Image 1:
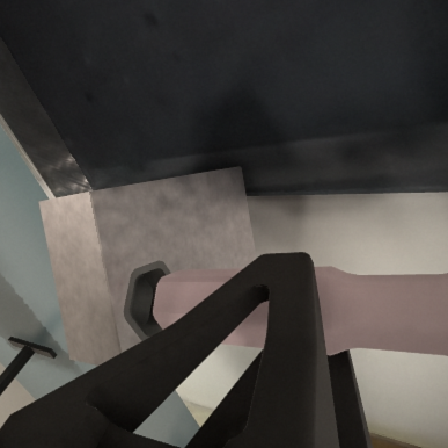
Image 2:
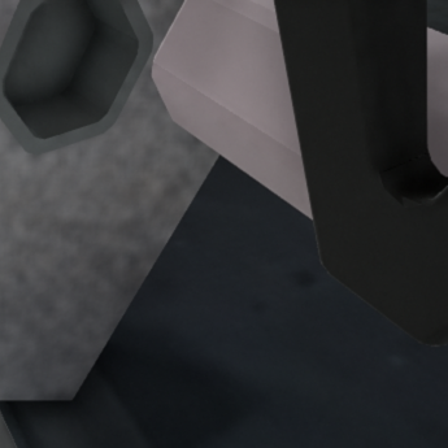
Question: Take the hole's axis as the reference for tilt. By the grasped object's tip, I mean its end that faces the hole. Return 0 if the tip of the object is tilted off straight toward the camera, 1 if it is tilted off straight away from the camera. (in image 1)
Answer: 0
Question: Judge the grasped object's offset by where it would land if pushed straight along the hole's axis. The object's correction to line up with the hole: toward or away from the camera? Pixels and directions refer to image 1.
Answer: Away
